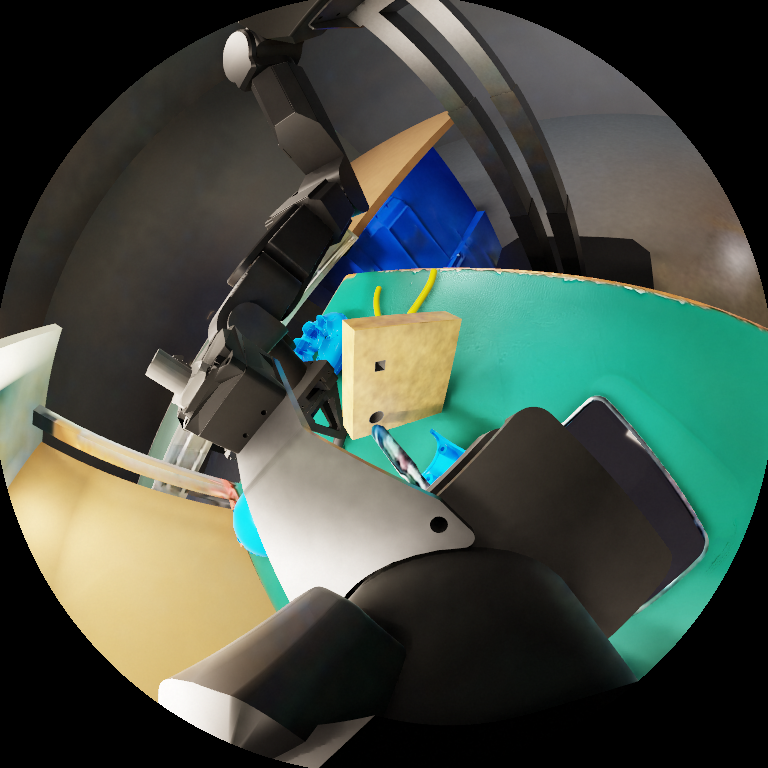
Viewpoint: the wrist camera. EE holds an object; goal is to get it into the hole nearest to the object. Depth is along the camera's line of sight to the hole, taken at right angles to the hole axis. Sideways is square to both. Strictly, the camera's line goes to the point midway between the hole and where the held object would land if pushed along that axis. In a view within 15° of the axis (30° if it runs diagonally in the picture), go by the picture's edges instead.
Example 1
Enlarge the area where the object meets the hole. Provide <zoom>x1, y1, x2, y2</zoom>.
<zoom>320, 380, 420, 480</zoom>
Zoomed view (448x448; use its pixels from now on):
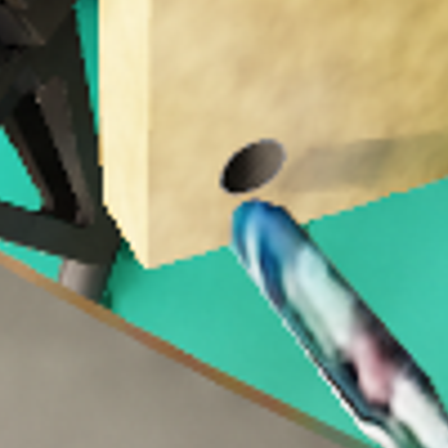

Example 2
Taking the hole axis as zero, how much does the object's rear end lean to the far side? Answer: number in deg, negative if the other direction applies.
0

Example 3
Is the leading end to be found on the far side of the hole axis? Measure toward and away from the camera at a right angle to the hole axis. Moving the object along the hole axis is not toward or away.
no

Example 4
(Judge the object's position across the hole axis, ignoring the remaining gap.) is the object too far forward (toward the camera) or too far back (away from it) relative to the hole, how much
too far forward, 3.7 mm

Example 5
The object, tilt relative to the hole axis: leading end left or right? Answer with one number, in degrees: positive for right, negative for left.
-1
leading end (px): [245, 210]
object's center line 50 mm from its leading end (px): [395, 402]
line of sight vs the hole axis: 48°
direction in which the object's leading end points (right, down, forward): [-0.48, -0.48, 0.73]
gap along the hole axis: 10.7 mm
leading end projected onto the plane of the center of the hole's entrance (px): [219, 175]
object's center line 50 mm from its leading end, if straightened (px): [392, 406]
